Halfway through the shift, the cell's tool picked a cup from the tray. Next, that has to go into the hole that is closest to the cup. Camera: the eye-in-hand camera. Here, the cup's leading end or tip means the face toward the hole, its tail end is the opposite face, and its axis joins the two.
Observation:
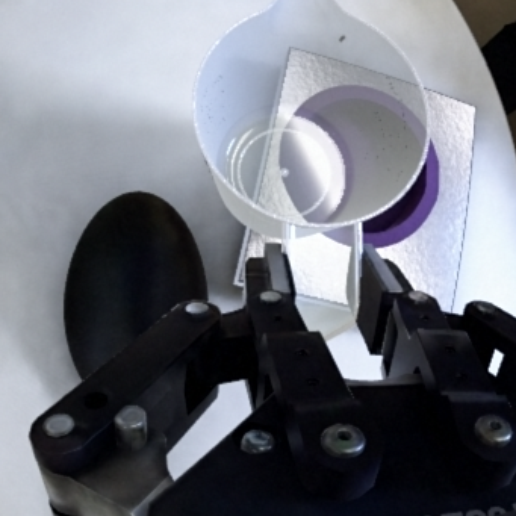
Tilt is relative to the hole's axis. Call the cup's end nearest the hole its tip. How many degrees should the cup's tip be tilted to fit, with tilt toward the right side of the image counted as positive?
-3°

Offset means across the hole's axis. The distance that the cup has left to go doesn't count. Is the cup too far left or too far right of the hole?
left

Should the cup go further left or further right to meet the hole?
right

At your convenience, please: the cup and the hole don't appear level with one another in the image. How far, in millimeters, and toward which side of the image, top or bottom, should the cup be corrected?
Toward the top, 7.7 mm
